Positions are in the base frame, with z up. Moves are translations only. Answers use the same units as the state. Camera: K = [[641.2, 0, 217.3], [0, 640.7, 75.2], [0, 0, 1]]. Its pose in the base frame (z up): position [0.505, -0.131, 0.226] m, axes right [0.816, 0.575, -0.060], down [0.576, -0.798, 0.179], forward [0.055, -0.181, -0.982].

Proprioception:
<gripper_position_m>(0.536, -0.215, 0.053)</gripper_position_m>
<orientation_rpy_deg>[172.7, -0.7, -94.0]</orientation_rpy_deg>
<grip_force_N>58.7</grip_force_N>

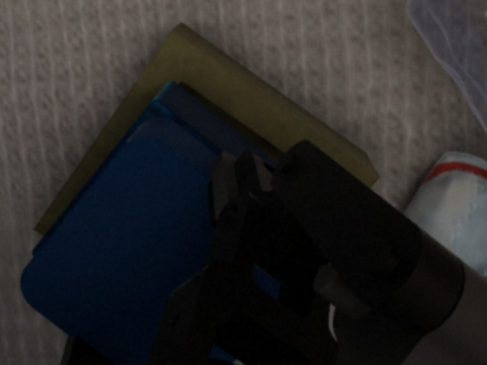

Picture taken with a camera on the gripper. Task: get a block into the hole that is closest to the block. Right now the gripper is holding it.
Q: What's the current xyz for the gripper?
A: (0.536, -0.215, 0.053)
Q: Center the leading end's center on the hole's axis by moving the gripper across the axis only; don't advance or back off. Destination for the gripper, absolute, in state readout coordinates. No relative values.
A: (0.541, -0.213, 0.053)
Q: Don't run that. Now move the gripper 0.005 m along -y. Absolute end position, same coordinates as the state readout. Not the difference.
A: (0.536, -0.220, 0.053)
